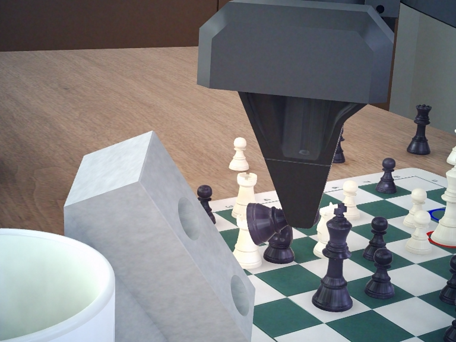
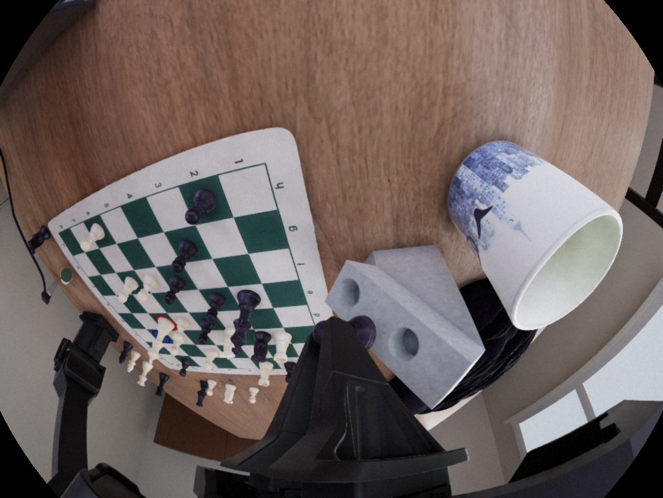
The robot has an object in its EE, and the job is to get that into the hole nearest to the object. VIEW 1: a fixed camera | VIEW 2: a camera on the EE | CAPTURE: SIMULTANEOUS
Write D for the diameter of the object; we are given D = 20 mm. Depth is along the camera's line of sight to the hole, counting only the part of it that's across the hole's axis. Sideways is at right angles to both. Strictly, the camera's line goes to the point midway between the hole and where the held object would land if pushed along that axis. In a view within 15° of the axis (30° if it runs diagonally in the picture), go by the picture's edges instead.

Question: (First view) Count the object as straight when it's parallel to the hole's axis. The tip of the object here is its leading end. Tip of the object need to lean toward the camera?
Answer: No
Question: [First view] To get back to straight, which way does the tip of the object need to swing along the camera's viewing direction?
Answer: Away from the camera
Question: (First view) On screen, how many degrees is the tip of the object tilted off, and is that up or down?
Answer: 5°, up
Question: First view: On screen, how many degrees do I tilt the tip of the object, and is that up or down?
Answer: 5°, down
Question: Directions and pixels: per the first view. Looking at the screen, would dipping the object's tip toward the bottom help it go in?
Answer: Yes
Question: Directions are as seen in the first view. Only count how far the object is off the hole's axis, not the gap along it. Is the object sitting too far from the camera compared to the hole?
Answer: Yes
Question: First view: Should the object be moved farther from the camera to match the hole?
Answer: No
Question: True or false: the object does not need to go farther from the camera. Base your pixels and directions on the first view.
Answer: True
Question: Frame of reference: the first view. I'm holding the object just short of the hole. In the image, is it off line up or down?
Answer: down
